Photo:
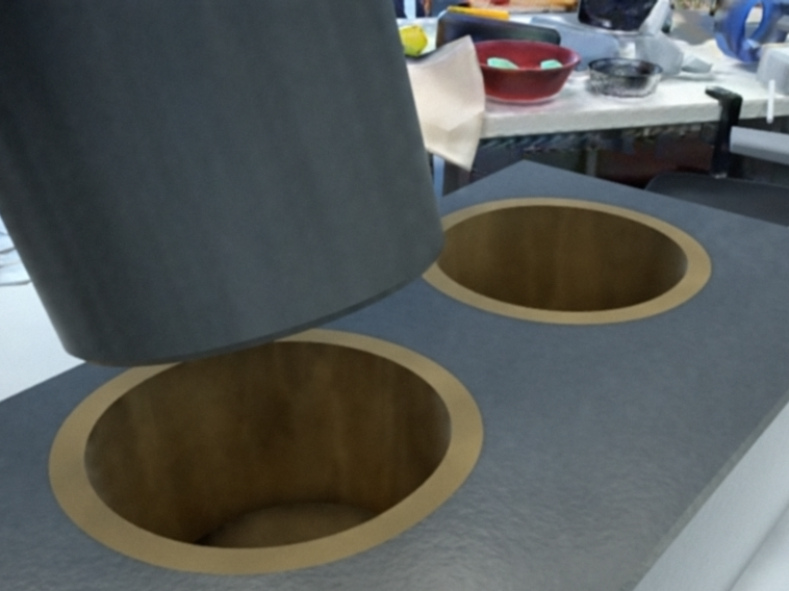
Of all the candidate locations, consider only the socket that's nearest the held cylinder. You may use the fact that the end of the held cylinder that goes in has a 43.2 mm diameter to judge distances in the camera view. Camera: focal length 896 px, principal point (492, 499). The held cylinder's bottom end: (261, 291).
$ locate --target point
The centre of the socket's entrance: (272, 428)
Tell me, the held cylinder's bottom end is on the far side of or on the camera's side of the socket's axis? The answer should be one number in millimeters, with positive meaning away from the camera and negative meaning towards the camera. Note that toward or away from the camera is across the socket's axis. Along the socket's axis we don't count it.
0

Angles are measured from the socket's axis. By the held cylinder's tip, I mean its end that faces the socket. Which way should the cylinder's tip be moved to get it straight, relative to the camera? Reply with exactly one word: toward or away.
away

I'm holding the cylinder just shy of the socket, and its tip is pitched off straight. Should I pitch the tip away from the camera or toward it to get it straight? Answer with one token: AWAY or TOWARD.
AWAY

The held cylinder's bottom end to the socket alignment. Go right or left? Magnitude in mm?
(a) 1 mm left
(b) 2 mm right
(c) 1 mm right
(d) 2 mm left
a

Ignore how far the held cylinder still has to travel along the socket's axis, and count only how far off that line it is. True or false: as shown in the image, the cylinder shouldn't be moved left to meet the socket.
False

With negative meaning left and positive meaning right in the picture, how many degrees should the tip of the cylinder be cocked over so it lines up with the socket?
-11°
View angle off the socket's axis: 56°
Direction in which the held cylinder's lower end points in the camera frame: [0.21, 0.85, 0.49]
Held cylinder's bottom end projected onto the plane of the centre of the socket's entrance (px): (280, 427)
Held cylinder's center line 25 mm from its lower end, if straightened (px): (226, 46)
